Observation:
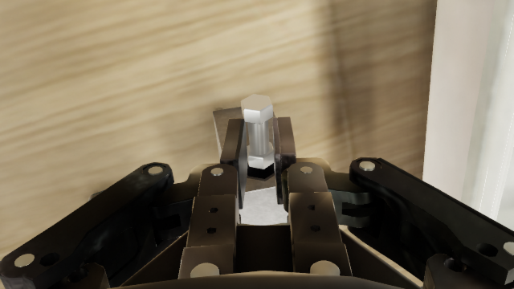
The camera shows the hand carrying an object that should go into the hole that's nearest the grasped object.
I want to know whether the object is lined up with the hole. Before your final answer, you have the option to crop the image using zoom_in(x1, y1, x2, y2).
zoom_in(200, 90, 340, 230)
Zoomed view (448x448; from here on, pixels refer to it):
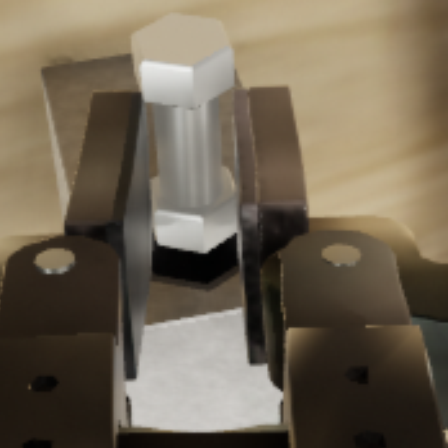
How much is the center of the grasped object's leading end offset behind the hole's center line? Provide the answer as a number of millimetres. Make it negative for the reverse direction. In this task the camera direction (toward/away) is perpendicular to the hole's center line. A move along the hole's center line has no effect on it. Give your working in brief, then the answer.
Leading end at (194, 224), hole at (195, 248)
Gap along the axis ≈ 10.2 mm
Pushed straight in, it lands at (199, 279)
Its miss has a component of 30.7 px toward the viewer
Scale that way ≈ 4.56 px/mm
Offset = 30.7 / 4.56 = 6.7 mm
Answer: -6.7
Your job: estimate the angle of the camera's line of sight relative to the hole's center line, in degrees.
49
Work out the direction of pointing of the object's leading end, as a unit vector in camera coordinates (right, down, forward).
[0.06, 0.77, 0.63]
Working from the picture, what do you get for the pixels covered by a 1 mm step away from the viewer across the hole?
4.5
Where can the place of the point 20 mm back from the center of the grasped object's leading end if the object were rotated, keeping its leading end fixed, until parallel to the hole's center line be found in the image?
(185, 107)
